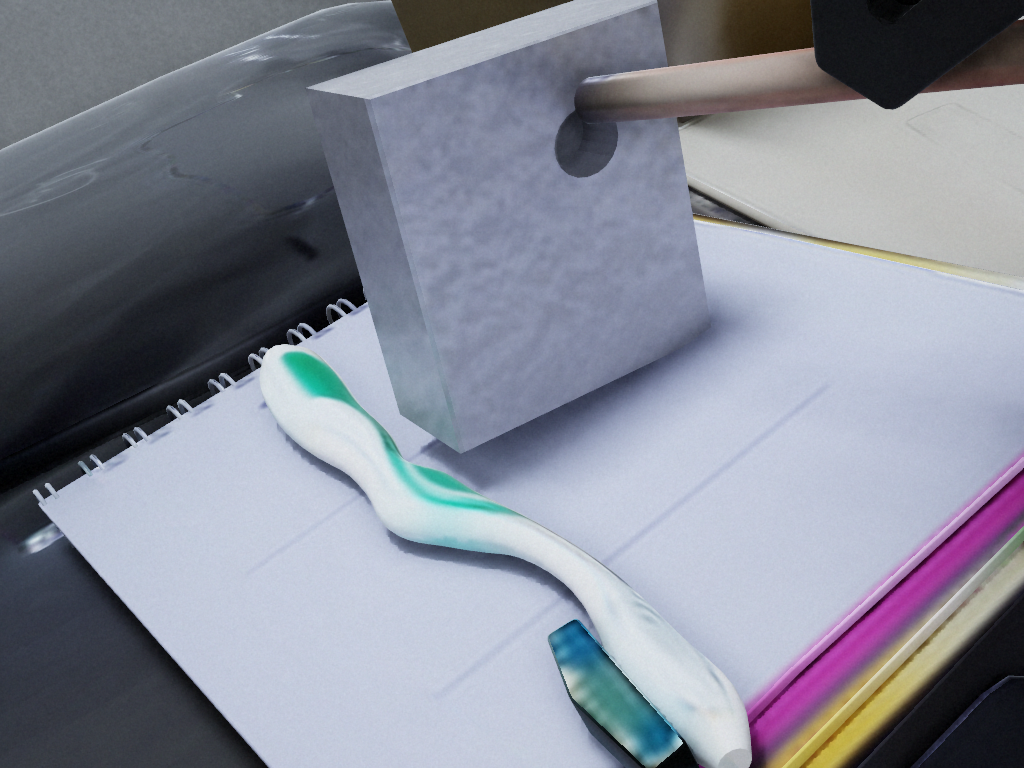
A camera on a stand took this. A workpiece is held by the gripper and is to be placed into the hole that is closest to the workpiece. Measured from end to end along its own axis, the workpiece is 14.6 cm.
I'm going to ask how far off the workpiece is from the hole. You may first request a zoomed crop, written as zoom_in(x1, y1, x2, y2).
zoom_in(450, 10, 740, 300)
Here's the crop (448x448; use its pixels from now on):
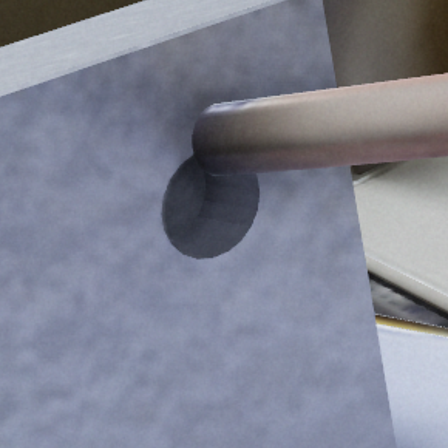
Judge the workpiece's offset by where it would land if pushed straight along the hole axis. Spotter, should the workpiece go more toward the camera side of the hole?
No
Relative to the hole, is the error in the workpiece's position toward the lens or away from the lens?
Toward the lens
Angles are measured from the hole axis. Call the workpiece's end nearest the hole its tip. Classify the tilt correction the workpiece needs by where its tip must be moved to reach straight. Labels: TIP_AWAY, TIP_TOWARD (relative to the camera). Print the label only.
TIP_AWAY
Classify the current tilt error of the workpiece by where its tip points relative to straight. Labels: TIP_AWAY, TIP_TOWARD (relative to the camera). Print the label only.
TIP_TOWARD
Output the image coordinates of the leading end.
[218, 140]
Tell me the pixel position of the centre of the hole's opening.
[211, 203]
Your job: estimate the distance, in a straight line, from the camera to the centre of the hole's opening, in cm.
24.5 cm
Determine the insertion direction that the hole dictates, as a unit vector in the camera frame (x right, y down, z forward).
[-0.50, -0.26, 0.82]
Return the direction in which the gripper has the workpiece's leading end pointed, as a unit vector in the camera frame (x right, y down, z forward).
[-0.67, -0.09, 0.74]
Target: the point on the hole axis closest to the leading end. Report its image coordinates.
[225, 205]
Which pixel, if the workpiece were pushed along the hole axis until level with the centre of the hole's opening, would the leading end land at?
[203, 138]
